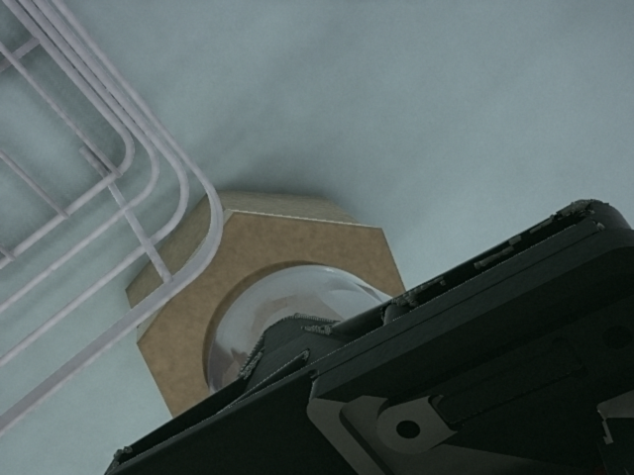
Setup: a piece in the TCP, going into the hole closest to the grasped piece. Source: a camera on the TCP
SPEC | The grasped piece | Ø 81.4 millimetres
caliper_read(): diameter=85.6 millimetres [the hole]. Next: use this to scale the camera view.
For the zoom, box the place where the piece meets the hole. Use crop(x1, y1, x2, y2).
crop(100, 95, 480, 475)
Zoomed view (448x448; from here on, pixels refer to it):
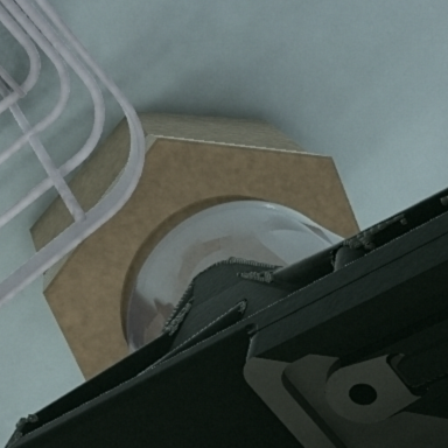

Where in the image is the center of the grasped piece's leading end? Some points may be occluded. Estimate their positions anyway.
(243, 316)

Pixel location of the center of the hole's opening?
(229, 302)

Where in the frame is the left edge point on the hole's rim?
(120, 310)

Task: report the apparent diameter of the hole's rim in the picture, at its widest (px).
219 px

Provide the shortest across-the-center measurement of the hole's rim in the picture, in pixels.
202 px

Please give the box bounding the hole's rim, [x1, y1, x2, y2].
[121, 195, 329, 407]

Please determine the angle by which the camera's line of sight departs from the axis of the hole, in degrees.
20.9 degrees

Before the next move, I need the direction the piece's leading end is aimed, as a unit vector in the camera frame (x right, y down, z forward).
[-0.30, -0.07, 0.95]

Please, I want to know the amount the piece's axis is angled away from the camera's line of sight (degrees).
23.0 degrees

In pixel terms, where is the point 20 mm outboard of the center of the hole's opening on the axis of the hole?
(242, 316)

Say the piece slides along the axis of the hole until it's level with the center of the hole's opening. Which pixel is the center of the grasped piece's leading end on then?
(221, 291)

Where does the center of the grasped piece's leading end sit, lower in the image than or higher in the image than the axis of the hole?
higher

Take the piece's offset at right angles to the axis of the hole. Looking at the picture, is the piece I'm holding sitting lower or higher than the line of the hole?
higher
